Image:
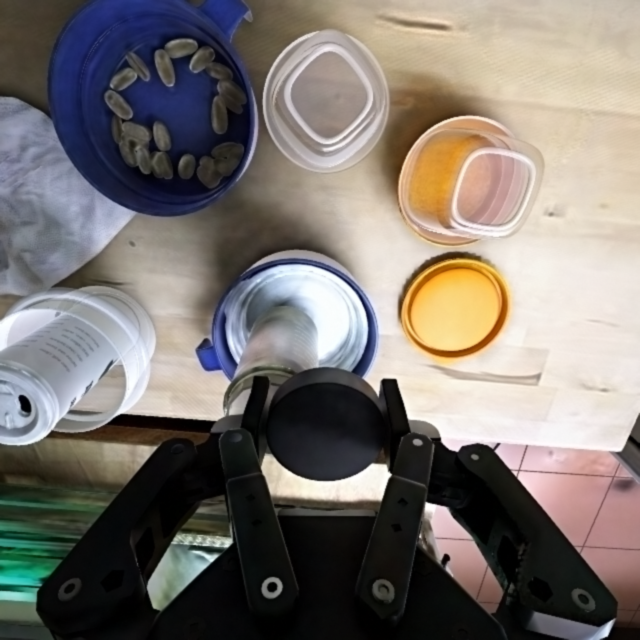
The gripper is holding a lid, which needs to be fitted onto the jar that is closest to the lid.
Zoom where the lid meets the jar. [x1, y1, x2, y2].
[170, 220, 470, 520]
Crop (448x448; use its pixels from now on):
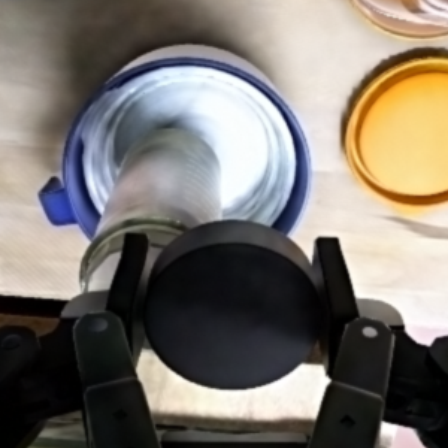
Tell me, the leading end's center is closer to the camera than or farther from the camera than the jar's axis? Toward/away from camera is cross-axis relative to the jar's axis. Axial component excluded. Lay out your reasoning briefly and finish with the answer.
Leading end at [232, 294], jar at [148, 300]
Gap along the axis ≈ 16.7 mm
Pushed straight on, it lands at [231, 263]
Its miss has a component of 42.3 px closer to the camera
Scale that way ≈ 2.63 px/mm
Offset = 42.3 / 2.63 = 16.1 mm
Answer: closer
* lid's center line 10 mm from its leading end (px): [232, 315]
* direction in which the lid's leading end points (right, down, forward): [0.01, -0.37, 0.93]
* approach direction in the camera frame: [0.00, -0.37, 0.93]
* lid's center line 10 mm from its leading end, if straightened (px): [232, 315]
